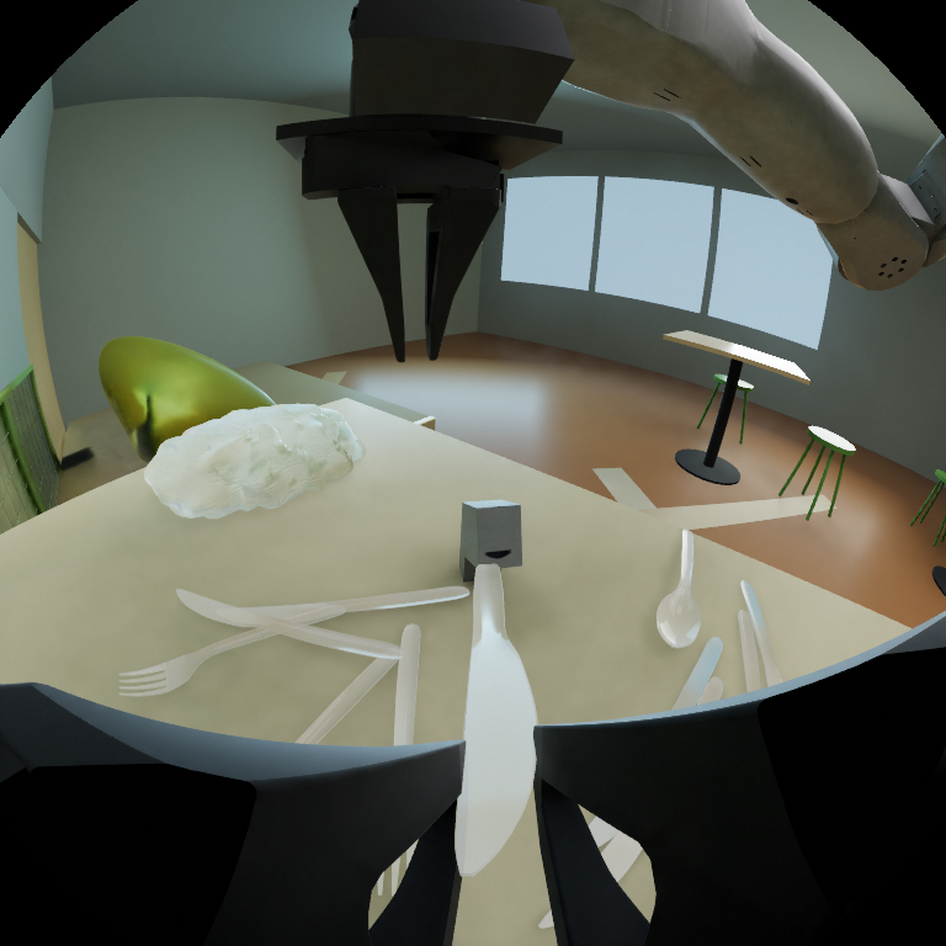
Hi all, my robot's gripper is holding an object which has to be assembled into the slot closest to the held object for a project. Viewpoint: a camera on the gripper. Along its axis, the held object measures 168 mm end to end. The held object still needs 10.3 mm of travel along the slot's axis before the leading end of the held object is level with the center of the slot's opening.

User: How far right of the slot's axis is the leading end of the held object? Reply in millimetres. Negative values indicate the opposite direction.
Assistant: -9
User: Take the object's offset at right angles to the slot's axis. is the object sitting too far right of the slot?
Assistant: no
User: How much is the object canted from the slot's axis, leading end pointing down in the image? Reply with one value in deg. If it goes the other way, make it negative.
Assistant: -2
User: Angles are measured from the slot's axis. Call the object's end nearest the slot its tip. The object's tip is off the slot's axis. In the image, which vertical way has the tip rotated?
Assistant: Up
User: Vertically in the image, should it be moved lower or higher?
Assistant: Higher
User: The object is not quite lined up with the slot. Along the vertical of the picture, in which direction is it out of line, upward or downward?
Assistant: Downward
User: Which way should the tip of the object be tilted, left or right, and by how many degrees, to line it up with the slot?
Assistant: Left, 15 degrees
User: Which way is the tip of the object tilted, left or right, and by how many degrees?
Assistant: Right, 15 degrees
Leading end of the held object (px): [487, 564]
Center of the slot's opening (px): [498, 554]
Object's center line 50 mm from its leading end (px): [489, 598]
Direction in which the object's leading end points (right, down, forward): [0.02, -0.05, 1.00]
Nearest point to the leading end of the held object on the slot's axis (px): [504, 558]
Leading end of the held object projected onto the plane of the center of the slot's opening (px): [482, 560]
